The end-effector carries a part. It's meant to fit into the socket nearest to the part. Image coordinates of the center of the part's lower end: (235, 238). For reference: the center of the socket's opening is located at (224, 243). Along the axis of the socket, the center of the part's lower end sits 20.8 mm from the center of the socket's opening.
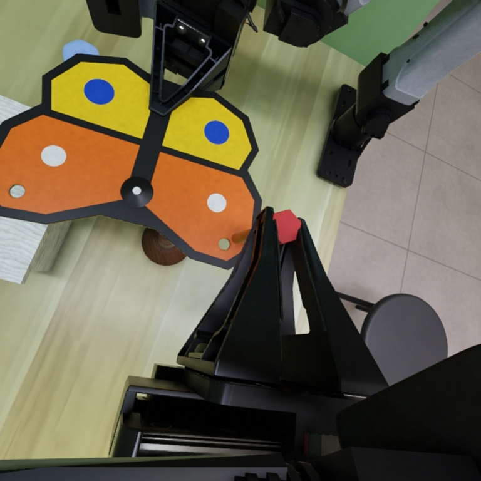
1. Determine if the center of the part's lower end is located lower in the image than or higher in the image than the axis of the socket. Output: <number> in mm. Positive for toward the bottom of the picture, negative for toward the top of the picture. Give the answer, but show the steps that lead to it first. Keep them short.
Leading end at (235, 238), socket at (224, 243)
Gap along the axis ≈ 20.8 mm
Pushed straight in, it lands at (229, 242)
Its miss has a component of 1.9 px toward the top of the picture
Scale that way ≈ 1.2 px/mm
Offset = 1.9 / 1.2 = 1.6 mm
=> -1.6
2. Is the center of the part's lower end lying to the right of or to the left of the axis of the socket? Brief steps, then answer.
Leading end at (235, 238), socket at (224, 243)
Gap along the axis ≈ 20.8 mm
Pushed straight in, it lands at (229, 242)
Its miss has a component of 5.2 px to the right
Scale that way ≈ 1.19 px/mm
Offset = 5.2 / 1.19 = 4.4 mm
=> Right
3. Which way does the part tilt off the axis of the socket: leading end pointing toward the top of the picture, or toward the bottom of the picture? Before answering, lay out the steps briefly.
Leading end at (235, 238)
50 mm back along its center line: (260, 232)
If it were straight, that would be at (257, 226)
The difference has a component of 5.7 px toward the bottom of the picture
At about 1.69 px/mm, that's 5.7 / 1.69 = 3.4 mm
Its back end leans asin(3.4 / 50) = 4° that way, so its leading end points toward the top of the picture
=> Up
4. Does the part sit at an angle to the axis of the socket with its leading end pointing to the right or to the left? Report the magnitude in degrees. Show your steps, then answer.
Leading end at (235, 238)
50 mm back along its center line: (260, 232)
If it were straight, that would be at (257, 226)
The difference has a component of 3.6 px to the right
At about 1.63 px/mm, that's 3.6 / 1.63 = 2.2 mm
Its back end leans asin(2.2 / 50) = 3° that way, so its leading end points to the left
=> Left, 3°
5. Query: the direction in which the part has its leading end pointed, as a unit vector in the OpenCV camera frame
[-0.30, 0.06, 0.95]
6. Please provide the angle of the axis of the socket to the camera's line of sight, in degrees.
14°
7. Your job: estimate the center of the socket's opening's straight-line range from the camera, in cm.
22.8 cm
